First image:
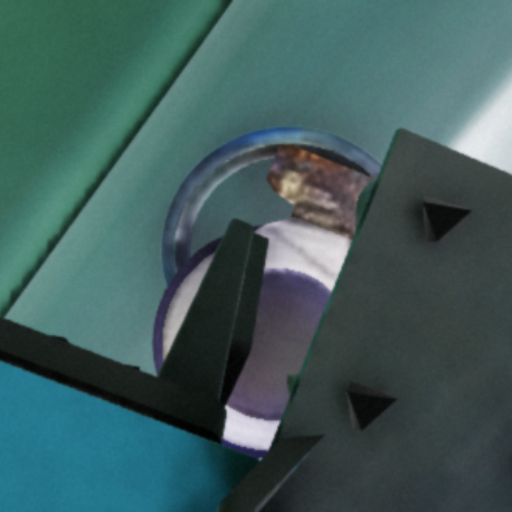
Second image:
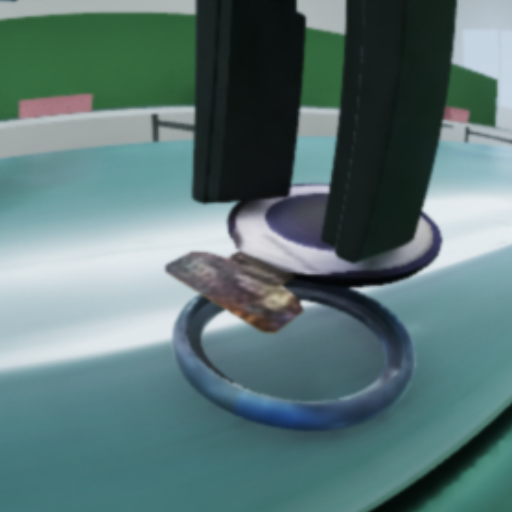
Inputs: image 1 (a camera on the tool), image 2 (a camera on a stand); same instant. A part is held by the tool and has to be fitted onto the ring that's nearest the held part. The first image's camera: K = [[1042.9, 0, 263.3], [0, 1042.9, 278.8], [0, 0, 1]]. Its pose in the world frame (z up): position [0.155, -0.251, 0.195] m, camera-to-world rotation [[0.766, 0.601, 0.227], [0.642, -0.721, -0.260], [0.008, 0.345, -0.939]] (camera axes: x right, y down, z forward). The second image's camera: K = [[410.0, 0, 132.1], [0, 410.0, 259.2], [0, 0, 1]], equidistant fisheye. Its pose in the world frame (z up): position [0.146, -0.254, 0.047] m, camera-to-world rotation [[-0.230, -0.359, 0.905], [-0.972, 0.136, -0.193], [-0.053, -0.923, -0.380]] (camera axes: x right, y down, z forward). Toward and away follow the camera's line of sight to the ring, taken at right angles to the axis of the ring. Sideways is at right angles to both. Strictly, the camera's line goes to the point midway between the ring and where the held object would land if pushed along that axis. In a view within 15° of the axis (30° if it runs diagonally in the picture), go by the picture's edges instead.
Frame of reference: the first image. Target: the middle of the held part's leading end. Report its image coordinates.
(288, 307)
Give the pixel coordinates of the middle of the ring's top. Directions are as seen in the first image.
(288, 257)
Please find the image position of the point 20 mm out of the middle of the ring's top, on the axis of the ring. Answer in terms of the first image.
(292, 294)
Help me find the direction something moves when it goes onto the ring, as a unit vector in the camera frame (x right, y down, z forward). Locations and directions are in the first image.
[-0.01, -0.35, 0.94]
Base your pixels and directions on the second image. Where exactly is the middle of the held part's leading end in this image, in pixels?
(315, 242)
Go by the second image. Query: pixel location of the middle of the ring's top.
(297, 325)
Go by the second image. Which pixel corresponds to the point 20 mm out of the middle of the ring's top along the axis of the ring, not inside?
(310, 227)
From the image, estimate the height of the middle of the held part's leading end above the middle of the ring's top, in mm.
15.8 mm
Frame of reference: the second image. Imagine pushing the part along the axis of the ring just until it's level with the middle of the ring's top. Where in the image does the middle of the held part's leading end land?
(305, 316)
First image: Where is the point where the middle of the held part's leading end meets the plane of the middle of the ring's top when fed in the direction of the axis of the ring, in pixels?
(285, 277)
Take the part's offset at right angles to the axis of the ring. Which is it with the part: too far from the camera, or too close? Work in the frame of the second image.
Too far from the camera, 4.0 mm.
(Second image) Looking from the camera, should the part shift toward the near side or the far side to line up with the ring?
Near side
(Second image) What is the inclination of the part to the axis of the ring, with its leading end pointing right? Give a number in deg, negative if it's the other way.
2
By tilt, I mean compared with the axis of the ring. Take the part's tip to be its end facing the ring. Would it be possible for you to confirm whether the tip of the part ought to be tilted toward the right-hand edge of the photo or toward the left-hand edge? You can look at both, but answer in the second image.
It ought to be tilted toward the left-hand edge.
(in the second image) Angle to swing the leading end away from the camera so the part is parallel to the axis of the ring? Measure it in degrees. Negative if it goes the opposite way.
-7
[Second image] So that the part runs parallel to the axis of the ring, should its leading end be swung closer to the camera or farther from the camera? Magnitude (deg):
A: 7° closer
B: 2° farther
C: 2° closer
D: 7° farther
A
